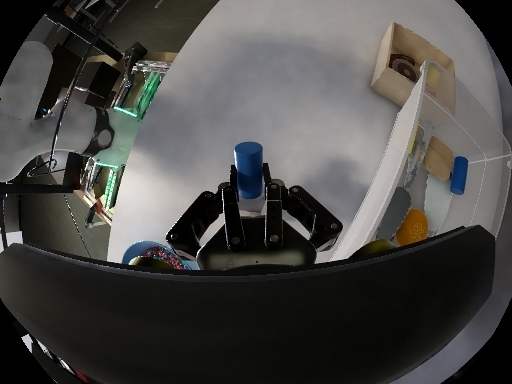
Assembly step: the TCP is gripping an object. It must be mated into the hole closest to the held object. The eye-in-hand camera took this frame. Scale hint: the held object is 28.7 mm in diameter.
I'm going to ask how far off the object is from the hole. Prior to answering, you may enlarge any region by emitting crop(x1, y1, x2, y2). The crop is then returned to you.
crop(200, 120, 300, 220)
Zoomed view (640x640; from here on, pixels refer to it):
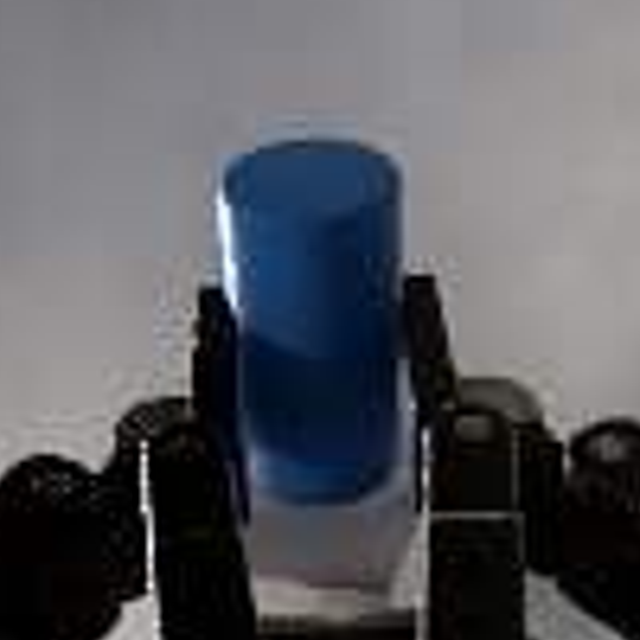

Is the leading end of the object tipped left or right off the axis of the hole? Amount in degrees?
left, 1°

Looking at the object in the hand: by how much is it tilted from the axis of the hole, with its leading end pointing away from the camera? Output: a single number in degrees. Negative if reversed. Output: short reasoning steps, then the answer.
If it were straight, the object would be seen about 62° from end-on
It's seen about 49° from end-on
Its back end leans 62 - 49 = 13° towards the camera, so its leading end points away from the camera
Answer: 13
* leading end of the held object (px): [324, 457]
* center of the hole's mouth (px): [326, 472]
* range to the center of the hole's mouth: 23.0 cm
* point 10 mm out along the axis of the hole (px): [323, 425]
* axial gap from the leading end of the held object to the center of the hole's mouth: 5.7 mm
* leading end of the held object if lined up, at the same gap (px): [324, 446]
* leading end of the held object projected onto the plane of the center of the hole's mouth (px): [326, 484]
